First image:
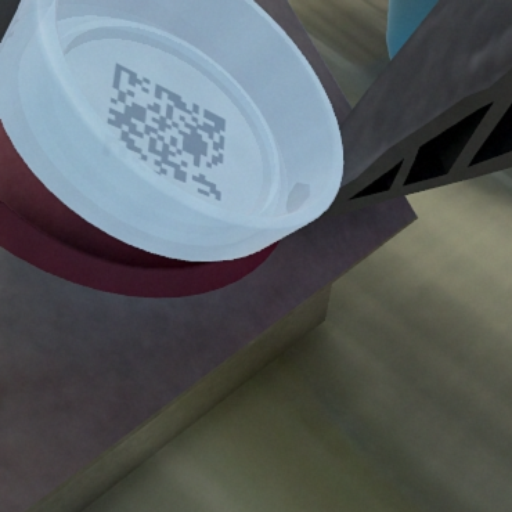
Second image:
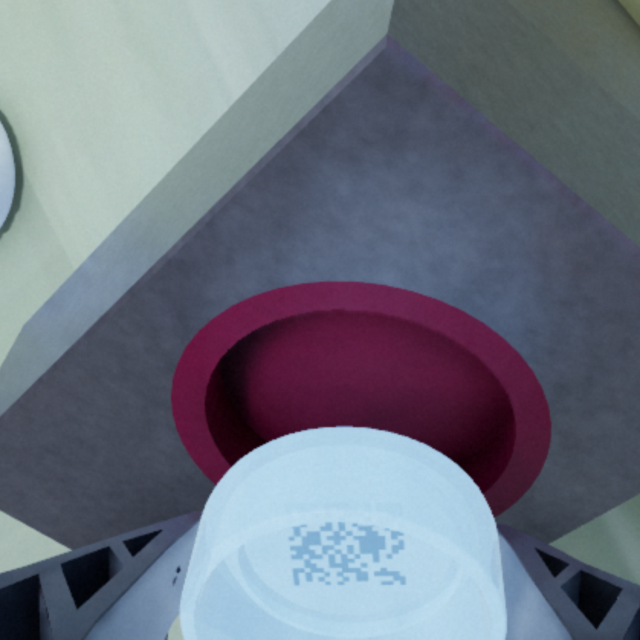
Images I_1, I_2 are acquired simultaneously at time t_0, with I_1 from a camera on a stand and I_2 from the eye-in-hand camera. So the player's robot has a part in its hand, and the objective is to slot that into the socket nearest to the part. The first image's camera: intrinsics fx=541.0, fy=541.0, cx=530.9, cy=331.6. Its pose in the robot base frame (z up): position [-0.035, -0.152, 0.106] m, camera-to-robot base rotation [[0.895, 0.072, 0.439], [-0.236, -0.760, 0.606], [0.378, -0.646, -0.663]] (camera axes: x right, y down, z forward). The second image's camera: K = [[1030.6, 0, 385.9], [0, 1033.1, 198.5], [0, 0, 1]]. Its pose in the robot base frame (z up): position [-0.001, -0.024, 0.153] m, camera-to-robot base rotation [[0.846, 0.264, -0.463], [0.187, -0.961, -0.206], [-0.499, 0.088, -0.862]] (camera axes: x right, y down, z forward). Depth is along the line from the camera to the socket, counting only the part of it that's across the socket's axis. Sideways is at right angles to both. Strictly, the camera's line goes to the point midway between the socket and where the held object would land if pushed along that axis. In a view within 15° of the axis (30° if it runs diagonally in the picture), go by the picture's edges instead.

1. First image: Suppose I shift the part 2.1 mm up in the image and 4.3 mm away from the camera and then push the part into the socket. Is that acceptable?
Not yet. Swing the part's back end 8 degrees towards the camera, pivoting on its leading end. Then make that move, and guide it straight in.
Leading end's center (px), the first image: x=167, y=139
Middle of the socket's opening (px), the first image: x=139, y=139
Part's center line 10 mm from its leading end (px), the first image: x=212, y=100
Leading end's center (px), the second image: x=349, y=533
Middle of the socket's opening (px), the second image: x=358, y=427
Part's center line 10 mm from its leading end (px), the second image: x=344, y=609
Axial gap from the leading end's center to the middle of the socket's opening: 11.0 mm
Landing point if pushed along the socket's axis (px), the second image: x=361, y=454
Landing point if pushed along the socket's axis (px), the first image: x=133, y=170
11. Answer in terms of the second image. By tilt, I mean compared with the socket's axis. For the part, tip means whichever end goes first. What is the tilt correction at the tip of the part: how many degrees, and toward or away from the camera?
7° toward the camera
